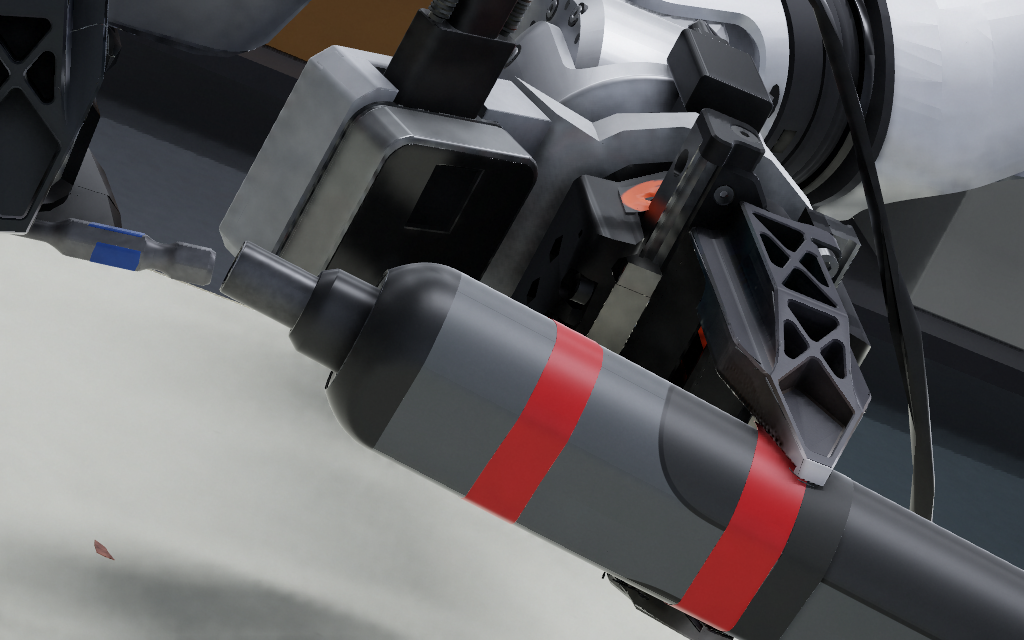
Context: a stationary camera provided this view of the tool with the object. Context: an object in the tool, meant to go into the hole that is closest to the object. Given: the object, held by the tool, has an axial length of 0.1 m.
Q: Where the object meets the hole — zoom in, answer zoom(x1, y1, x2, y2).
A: zoom(90, 130, 290, 330)
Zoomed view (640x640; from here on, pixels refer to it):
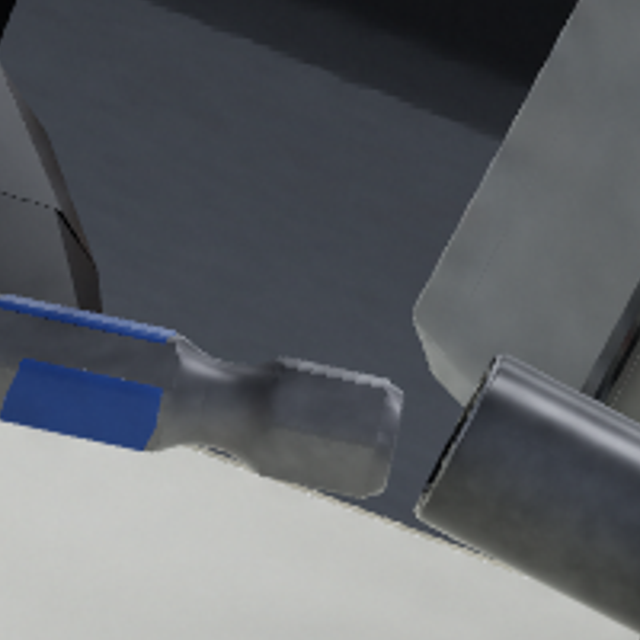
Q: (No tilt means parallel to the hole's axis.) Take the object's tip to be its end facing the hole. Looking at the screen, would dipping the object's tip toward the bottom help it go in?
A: Yes
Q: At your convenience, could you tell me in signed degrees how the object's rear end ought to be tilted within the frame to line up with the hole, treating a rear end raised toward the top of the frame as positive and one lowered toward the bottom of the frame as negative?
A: +15°
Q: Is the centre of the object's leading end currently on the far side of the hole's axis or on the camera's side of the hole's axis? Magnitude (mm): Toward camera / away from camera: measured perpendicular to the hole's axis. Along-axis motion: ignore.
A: Hard to tell from this view: probably between 14.0 mm to the camera's side and 9.0 mm to the far side. A closer look or another angle would help.
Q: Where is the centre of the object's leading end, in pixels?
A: [395, 443]
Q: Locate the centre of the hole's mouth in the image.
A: [455, 433]
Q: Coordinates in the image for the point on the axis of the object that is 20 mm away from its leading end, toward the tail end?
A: [32, 364]
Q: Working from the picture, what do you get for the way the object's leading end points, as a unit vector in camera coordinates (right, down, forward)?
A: [0.97, 0.21, 0.10]
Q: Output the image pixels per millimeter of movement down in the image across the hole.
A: 18.3
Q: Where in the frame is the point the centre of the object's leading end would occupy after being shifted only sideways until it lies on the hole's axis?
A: [408, 409]
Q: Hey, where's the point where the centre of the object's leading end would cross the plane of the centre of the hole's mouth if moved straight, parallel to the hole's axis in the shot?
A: [442, 468]
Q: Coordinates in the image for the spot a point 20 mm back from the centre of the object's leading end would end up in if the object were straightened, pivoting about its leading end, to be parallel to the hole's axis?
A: [65, 272]
